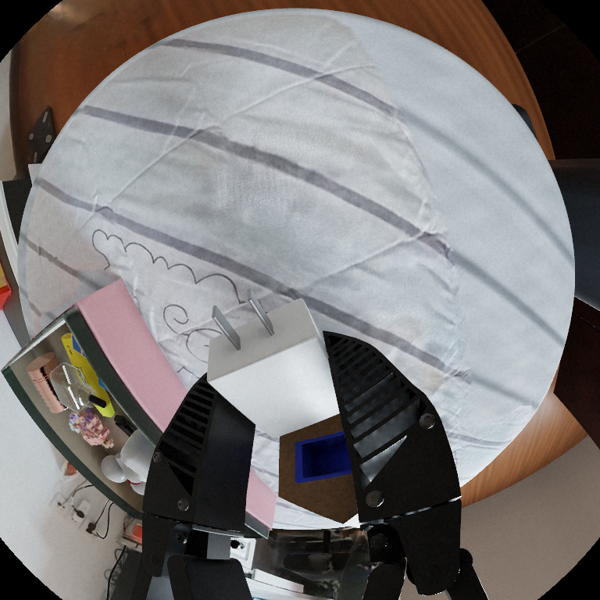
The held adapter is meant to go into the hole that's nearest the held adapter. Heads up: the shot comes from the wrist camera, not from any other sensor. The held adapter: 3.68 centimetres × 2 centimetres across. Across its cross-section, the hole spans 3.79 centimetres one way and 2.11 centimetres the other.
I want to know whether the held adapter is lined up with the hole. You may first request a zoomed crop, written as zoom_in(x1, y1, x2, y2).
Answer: zoom_in(170, 240, 430, 500)
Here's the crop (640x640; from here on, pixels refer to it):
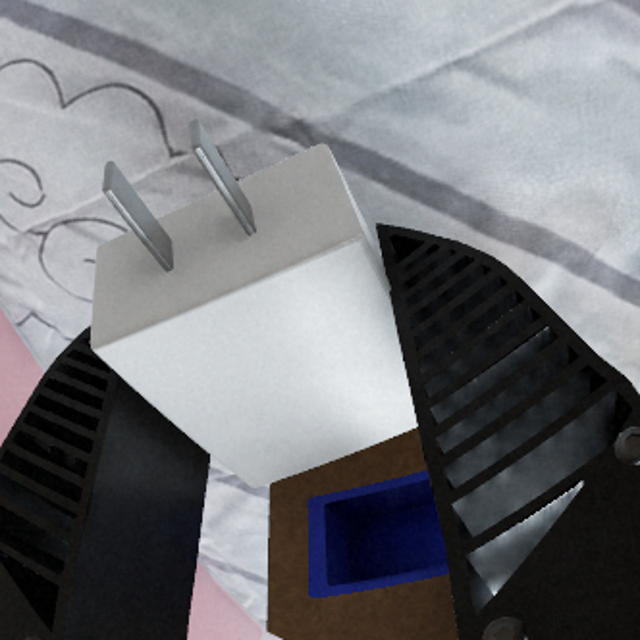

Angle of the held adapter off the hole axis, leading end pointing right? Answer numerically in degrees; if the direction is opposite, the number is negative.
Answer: -3

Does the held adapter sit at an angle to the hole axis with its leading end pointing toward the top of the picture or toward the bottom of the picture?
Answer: up

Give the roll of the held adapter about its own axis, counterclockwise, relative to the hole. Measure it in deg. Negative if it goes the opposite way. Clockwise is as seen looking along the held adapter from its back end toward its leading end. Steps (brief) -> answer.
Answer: Across its leading end, its midline runs from (244, 444) to (433, 369)
Matched to the hole, that would run from (243, 430) to (438, 383)
So it's rolled about 10° counterclockwise
Answer: 10

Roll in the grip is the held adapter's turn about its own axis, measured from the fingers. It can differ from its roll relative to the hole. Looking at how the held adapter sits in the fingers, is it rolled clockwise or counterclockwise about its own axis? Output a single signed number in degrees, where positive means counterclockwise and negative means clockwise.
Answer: 11

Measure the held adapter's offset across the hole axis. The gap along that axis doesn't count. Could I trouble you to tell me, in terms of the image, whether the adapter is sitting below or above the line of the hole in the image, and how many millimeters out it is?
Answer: Above, 8.7 mm

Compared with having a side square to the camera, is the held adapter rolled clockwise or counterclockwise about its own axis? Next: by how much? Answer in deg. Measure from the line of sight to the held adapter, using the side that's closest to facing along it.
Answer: clockwise, 18°
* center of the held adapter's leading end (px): (337, 409)
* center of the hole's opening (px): (407, 527)
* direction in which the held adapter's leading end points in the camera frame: [0.36, 0.73, 0.58]
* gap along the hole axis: 38.6 mm
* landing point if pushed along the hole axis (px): (406, 492)
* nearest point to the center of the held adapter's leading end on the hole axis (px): (336, 452)
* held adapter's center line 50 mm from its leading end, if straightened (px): (185, 211)
